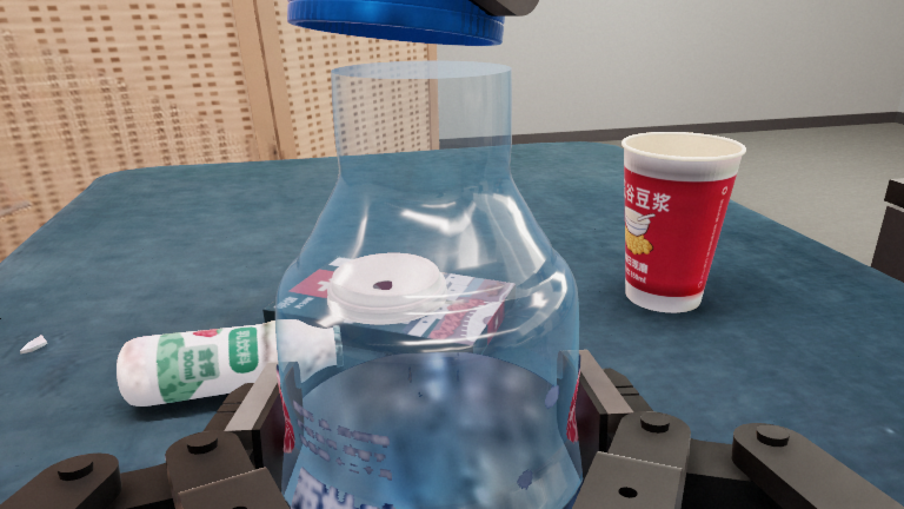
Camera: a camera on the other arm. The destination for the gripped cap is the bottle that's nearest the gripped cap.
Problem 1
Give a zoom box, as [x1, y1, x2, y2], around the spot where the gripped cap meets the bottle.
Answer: [230, 0, 600, 370]
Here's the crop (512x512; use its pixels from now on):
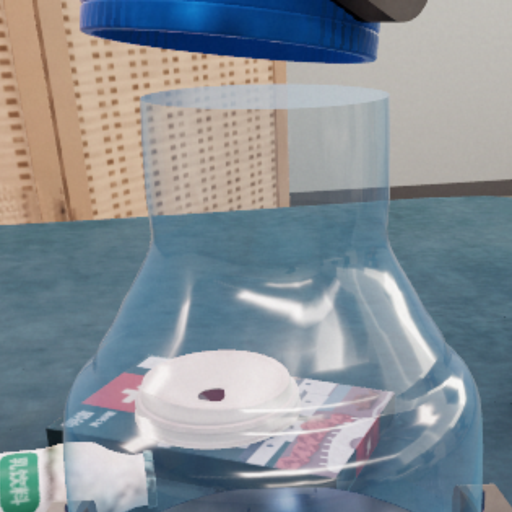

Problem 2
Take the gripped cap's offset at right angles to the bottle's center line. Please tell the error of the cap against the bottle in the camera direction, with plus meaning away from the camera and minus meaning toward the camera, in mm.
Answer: +6 mm

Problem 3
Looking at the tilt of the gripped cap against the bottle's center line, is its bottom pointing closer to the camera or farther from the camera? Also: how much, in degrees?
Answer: 7 degrees closer

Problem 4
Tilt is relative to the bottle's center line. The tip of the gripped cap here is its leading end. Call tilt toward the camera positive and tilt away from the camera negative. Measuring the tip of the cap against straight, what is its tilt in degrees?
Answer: +7°

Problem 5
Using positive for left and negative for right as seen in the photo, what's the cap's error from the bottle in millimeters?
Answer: +4 mm

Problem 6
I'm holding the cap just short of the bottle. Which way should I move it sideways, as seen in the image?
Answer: Right.

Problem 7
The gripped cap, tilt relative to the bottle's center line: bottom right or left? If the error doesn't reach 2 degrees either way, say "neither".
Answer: left

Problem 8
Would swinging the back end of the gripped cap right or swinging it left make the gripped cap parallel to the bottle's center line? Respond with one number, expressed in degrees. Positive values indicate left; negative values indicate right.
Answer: 6

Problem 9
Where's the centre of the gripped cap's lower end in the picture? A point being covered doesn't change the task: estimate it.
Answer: (230, 48)

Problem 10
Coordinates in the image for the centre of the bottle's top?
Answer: (265, 93)

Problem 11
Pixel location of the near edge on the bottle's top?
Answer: (268, 109)

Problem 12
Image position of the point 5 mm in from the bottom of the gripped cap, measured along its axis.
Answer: (233, 9)

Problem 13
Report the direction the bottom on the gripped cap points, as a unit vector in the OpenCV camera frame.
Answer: [-0.09, 0.96, 0.26]

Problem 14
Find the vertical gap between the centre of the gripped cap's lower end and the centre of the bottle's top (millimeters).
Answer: 6

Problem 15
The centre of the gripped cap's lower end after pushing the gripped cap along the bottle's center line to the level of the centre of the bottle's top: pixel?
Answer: (232, 90)
